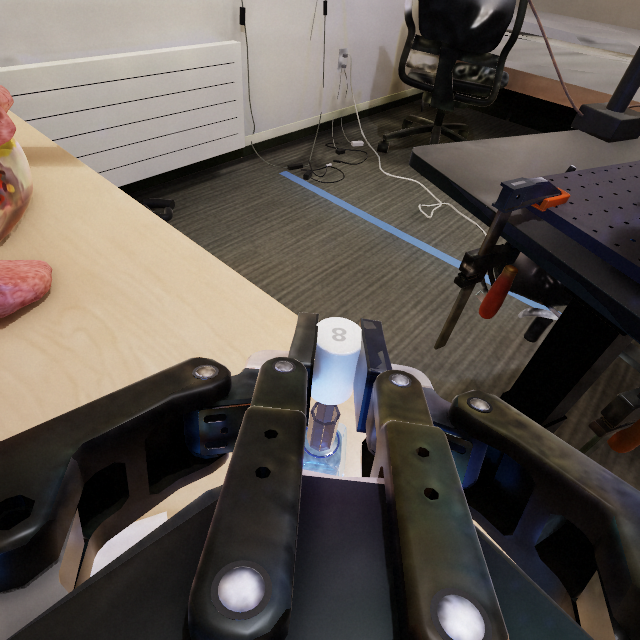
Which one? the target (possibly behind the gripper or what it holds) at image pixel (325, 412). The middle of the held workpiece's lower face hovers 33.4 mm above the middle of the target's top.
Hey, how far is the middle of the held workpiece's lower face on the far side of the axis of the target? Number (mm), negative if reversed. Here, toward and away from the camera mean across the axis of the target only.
-9.3

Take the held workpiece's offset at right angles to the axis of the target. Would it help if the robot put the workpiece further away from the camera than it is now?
Yes

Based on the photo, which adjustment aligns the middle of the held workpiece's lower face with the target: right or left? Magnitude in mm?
Right, 0.4 mm
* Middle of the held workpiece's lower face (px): (329, 385)
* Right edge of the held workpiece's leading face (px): (353, 389)
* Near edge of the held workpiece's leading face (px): (325, 404)
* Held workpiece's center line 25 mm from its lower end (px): (338, 339)
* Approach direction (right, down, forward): [-0.09, 0.70, 0.70]
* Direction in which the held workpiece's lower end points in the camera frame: [-0.10, 0.71, 0.70]
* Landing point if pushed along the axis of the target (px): (321, 430)
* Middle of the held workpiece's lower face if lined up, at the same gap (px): (334, 366)
